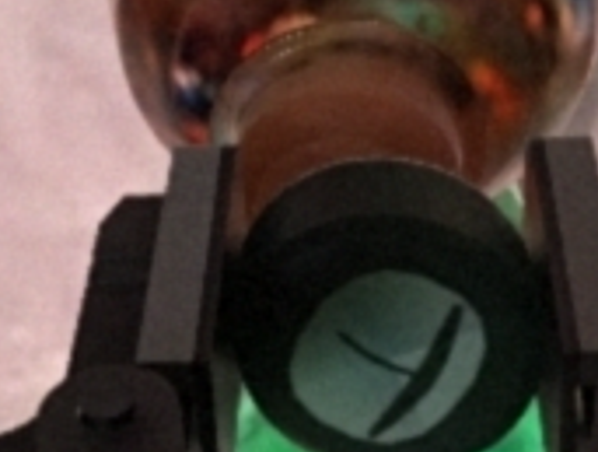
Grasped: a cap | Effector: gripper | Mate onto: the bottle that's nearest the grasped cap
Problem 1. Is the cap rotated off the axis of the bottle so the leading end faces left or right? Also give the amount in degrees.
1 deg left
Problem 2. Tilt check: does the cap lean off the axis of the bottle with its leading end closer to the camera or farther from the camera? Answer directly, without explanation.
farther
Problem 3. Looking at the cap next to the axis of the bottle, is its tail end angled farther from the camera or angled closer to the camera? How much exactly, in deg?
8 deg closer
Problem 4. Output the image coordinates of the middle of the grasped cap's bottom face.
[385, 277]
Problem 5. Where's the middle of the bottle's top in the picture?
[343, 217]
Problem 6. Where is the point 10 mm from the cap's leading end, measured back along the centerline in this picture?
[385, 327]
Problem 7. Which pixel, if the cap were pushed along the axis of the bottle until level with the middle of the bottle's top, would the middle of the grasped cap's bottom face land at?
[386, 213]
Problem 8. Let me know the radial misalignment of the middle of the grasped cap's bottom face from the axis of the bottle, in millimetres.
4.8
